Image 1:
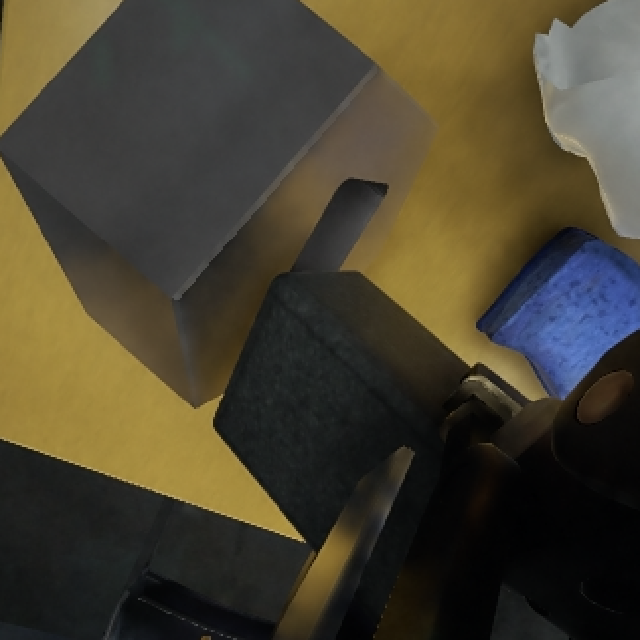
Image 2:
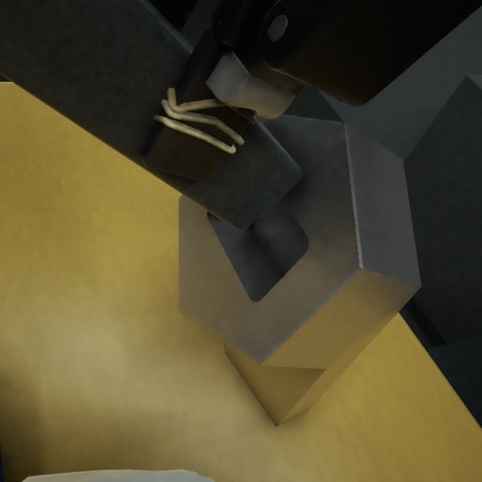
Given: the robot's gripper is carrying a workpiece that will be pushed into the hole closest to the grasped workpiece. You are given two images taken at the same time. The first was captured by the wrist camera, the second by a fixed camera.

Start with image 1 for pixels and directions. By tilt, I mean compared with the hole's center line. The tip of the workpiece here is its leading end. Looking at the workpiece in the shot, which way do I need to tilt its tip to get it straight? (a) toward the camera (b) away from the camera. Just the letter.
a
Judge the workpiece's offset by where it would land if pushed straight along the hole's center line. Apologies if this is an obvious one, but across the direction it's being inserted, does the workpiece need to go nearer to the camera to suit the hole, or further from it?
further
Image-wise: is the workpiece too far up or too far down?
Too far down
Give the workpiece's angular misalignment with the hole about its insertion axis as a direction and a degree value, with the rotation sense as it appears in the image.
anticlockwise 2 deg
